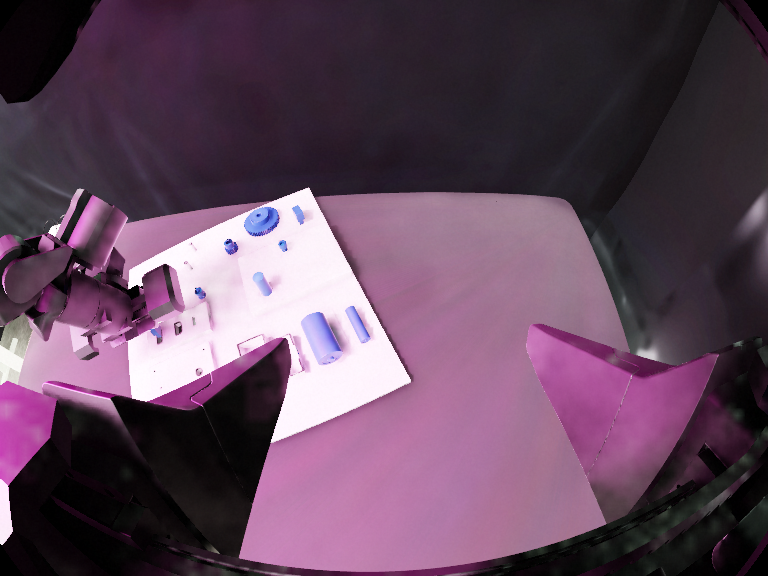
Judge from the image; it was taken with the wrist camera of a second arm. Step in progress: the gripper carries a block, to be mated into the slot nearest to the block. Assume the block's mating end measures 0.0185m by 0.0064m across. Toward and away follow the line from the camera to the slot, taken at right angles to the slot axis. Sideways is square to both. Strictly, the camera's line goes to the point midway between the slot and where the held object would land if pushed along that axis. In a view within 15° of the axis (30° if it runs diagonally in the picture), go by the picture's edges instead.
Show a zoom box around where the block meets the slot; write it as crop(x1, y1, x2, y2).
crop(110, 270, 210, 370)
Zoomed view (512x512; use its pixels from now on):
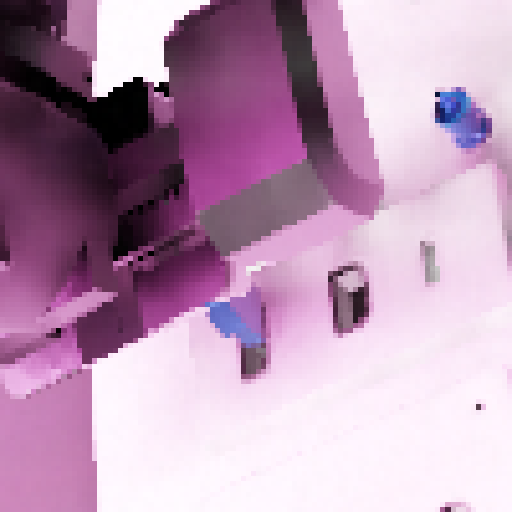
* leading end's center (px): x=255, y=318
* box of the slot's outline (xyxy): [241, 311, 265, 376]
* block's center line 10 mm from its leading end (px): x=235, y=303
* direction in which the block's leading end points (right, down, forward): [0.04, 0.54, 0.84]
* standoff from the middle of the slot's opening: 1.2 mm
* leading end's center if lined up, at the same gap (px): x=250, y=342
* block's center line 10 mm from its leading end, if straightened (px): x=235, y=304
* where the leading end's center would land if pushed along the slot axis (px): x=257, y=320
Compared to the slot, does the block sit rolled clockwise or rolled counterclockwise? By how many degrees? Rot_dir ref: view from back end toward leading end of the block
Can't tell exactly from this view: somewhere between 6 degrees clockwise and 22 degrees counterclockwise. I'd look again from closer, or from another side.
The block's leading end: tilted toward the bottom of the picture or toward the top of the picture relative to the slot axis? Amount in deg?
Hard to tell from this view: probably between 10 degrees up and 18 degrees down. I'd look again from closer, or from another side.
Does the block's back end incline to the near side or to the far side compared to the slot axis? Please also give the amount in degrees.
Unclear from this view: somewhere between 6 degrees to the near side and 21 degrees to the far side. A closer look or another angle would help.
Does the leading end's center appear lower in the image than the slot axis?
no
